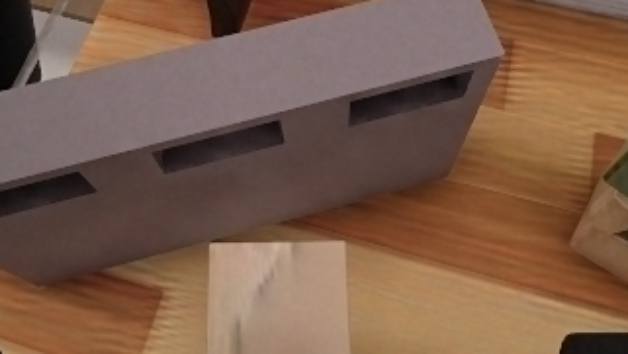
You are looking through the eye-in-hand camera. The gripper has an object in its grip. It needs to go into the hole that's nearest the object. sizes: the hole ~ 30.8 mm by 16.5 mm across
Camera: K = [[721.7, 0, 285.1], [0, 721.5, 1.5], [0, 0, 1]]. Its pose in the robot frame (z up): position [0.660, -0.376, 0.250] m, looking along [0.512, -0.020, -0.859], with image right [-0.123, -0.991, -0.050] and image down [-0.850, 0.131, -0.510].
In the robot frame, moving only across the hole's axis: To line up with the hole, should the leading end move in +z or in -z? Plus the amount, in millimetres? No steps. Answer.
-z, 3.3 mm
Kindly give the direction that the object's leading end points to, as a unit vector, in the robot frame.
[0.99, -0.11, 0.07]
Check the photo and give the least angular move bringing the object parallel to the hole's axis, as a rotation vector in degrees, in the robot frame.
[0, 4, 13]
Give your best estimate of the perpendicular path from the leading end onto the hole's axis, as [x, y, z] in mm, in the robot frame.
[-1.0, 7.9, -3.3]
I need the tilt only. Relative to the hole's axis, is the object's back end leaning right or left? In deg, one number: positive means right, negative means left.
-13.2
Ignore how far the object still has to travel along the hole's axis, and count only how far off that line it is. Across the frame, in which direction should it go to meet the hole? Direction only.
left
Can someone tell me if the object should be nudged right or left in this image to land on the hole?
It should be nudged left.
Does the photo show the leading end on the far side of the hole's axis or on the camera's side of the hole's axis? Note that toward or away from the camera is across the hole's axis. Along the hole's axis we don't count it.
camera's side
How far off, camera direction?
3.6 mm too close to the camera.
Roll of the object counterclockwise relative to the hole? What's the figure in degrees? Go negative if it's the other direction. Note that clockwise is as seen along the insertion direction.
-2.2
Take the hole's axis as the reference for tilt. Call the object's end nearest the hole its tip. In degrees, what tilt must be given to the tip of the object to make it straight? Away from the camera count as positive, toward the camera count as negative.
+4.6°
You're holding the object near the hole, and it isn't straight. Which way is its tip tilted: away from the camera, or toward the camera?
toward
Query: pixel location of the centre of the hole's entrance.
(220,147)
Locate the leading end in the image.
(277,245)
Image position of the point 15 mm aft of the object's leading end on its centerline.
(278,320)
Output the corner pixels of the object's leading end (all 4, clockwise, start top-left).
(208,242), (345,239), (341,249), (215,251)
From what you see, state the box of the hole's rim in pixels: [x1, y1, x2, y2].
[150, 119, 284, 174]
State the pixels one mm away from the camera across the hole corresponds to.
1.5
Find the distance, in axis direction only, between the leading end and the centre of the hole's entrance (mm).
26.5 mm
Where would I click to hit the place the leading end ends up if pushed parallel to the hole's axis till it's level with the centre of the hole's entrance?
(251,134)
